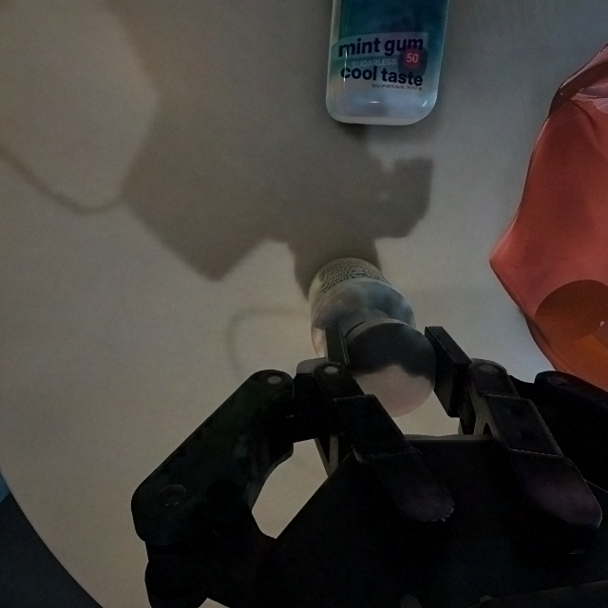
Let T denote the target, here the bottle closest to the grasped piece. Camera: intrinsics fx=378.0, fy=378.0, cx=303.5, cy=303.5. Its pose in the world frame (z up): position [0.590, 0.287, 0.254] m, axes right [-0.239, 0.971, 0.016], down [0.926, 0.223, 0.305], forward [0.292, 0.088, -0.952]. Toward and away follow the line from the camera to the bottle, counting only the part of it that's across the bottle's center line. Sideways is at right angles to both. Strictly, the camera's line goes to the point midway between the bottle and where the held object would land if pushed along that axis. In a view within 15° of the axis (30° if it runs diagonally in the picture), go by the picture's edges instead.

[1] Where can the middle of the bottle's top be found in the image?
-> (371, 350)
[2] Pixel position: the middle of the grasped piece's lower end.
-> (383, 362)
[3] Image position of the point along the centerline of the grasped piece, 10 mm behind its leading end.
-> (388, 369)
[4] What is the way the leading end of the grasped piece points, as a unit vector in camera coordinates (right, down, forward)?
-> [0.01, -0.11, 0.99]
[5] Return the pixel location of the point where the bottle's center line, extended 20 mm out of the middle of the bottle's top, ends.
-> (380, 370)
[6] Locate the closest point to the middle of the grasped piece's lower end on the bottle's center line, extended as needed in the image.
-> (378, 365)
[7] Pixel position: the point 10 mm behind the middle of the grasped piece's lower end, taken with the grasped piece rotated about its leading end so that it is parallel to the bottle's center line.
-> (388, 373)
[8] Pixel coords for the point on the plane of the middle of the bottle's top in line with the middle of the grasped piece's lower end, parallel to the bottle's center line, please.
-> (376, 348)
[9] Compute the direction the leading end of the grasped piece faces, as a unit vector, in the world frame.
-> [0.19, 0.07, -0.98]
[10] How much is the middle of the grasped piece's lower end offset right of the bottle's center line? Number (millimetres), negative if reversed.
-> 2.4
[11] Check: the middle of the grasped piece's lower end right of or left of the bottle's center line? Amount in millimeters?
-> 2.4 mm right
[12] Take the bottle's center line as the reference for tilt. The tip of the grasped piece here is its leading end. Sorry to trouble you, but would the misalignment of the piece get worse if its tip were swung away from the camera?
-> Yes
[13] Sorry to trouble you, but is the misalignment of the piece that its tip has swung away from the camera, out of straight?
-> Yes
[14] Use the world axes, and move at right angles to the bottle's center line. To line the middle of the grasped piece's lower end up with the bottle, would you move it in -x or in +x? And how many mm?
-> 1.9 mm +x
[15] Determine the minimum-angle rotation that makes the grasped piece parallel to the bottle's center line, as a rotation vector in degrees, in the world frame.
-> [-4, 11, 0]
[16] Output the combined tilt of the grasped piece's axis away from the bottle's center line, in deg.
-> 12
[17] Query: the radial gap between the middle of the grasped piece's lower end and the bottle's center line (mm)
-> 2.5
